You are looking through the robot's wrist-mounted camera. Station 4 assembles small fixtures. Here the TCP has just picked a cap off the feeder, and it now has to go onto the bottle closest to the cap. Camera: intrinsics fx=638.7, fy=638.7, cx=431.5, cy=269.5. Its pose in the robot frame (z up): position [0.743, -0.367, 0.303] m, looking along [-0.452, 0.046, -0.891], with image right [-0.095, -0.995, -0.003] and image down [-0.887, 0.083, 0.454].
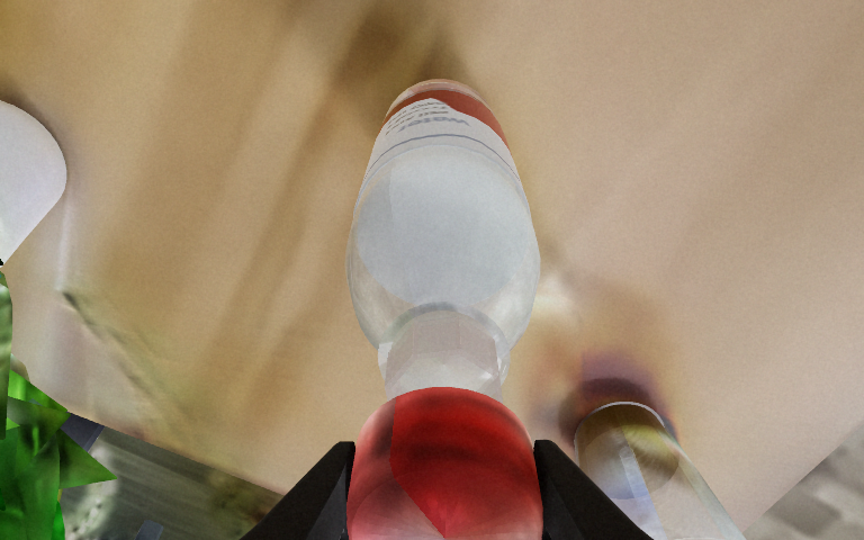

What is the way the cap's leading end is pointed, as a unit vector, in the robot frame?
[0.01, 0.00, -1.00]
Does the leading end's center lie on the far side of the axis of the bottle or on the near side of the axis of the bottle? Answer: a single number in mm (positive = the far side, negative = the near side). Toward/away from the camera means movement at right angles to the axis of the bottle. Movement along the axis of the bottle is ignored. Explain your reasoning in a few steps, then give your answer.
Leading end at (444, 459), bottle at (444, 398)
Gap along the axis ≈ 26.0 mm
Pushed straight on, it lands at (442, 372)
Its miss has a component of 26.2 px to the near side
Scale that way ≈ 3.69 px/mm
Offset = 26.2 / 3.69 = 7.1 mm
So: -7.1
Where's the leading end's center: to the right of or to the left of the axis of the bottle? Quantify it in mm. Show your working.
Leading end at (444, 459), bottle at (444, 398)
Gap along the axis ≈ 26.0 mm
Pushed straight on, it lands at (442, 372)
Its miss has a component of 0.8 px left
Scale that way ≈ 4.57 px/mm
Offset = 0.8 / 4.57 = 0.2 mm
So: left, 0.2 mm
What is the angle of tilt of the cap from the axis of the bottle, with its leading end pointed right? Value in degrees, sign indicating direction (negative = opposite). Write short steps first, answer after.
Leading end at (444, 459)
10 mm back along its center line: (445, 502)
If it were straight, that would be at (445, 502)
The difference has a component of 0.2 px left
At about 6.02 px/mm, that's 0.2 / 6.02 = 0.0 mm
Its tail end leans asin(0.0 / 10) = 0° that way
So: 0
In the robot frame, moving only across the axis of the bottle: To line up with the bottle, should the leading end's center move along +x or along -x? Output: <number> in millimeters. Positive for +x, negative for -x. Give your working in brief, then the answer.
Move right ≈ 0.2 mm, along [-0.07, -1.00, 0.00]
Move to the far side ≈ 7.1 mm, along [-1.00, 0.07, 0.00]
x: 0.2 × -0.07 + 7.1 × -1.0 = -7.1 mm
So: -7.1
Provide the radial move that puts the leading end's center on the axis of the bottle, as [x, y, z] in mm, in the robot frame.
[-7.1, 0.3, 0.0]
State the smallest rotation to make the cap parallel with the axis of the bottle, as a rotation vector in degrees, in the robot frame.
[0, 0, 0]
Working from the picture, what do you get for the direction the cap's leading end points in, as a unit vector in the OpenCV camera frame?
[0.01, -0.46, 0.89]
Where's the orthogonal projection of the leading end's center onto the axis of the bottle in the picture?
(446, 488)
